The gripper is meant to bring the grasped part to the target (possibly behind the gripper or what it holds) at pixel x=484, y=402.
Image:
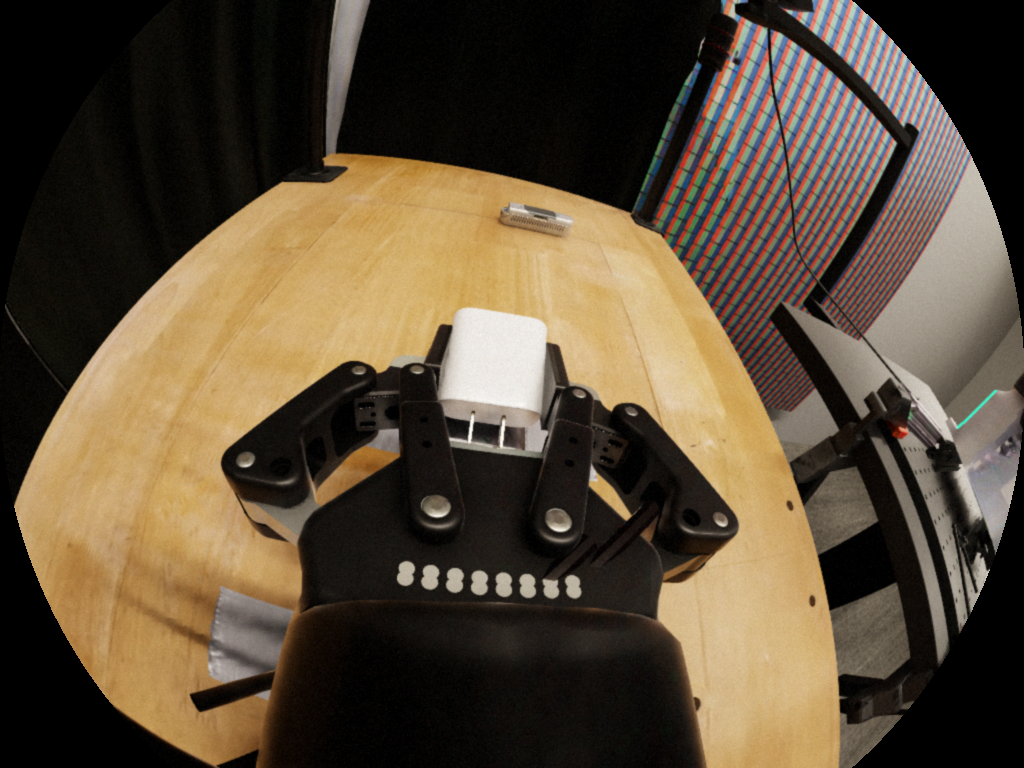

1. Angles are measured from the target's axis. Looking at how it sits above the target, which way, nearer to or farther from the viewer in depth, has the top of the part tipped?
Toward the viewer
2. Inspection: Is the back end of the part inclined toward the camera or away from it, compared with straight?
The back end is inclined 20° toward the camera.
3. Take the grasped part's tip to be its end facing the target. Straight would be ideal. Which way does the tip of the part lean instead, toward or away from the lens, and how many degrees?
Away from the lens, 20°
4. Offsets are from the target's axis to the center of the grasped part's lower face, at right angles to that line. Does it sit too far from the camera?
Yes.
